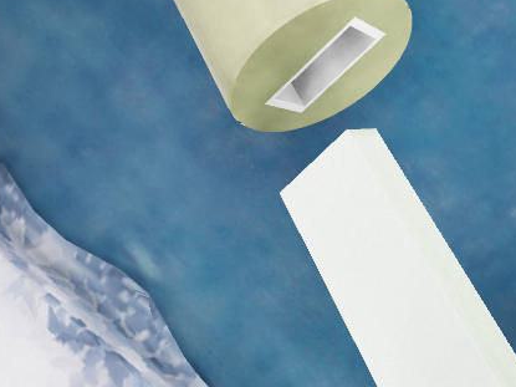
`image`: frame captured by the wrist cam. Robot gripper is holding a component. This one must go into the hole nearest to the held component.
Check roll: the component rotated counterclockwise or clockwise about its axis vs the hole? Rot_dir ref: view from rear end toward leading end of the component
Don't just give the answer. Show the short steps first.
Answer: Across its leading end, its midline runs from x=295, y=190 to x=361, y=129
Matched to the hole, that would run from x=290, y=191 to x=366, y=129
So it's rolled about 9° counterclockwise
=> Counterclockwise

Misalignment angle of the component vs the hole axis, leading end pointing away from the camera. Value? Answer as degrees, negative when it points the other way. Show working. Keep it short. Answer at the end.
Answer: If it were straight, the component would be seen about 68° from end-on
It's seen about 71° from end-on
Its rear end leans 71 - 68 = 3° away from the camera, so its leading end points toward the camera
=> -3

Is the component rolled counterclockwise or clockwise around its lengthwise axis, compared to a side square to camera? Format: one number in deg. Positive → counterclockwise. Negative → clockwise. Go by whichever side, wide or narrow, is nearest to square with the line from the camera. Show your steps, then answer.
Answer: Across its leading end, its midline runs from x=295, y=190 to x=361, y=129
Square to the camera, that would run from x=279, y=188 to x=373, y=134
So it's rolled about 36° counterclockwise
=> 36
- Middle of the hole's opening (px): x=326, y=68
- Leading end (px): x=327, y=161
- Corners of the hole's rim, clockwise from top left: x=274, y=98, x=350, y=25, x=376, y=39, x=304, y=106
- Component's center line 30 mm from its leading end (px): x=418, y=323
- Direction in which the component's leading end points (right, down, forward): [-0.48, -0.78, 0.41]
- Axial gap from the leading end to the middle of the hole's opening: 17.0 mm
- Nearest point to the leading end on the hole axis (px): x=370, y=138
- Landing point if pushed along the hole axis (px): x=285, y=88
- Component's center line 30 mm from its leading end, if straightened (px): x=419, y=321
